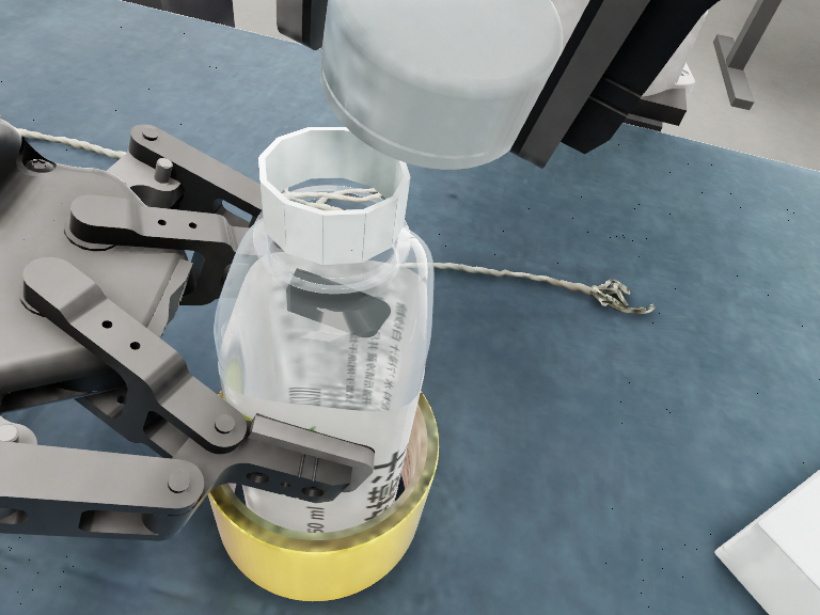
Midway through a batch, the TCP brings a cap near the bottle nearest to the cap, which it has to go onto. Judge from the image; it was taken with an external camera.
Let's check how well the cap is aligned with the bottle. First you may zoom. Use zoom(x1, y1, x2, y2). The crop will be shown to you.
zoom(120, 0, 610, 490)
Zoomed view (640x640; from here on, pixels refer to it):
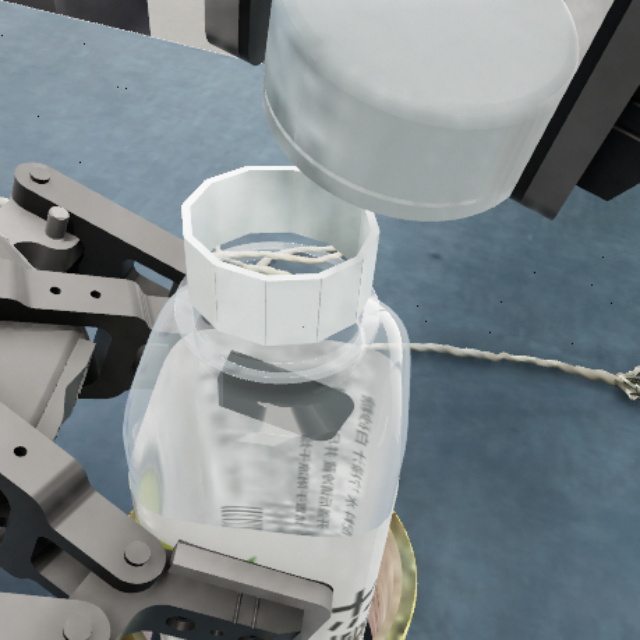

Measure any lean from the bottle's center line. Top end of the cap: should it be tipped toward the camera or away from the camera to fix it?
away

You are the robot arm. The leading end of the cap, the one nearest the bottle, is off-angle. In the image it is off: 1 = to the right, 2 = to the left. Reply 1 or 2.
2

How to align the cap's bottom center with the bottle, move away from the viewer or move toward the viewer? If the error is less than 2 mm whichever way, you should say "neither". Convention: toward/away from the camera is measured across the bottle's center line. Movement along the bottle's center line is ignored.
Away
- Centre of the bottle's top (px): (281, 218)
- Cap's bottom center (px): (401, 114)
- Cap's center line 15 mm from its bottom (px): (428, 23)
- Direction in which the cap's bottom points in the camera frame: [-0.21, 0.47, 0.86]
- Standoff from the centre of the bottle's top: 26.2 mm
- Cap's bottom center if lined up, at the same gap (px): (285, 72)
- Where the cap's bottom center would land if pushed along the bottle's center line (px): (379, 257)
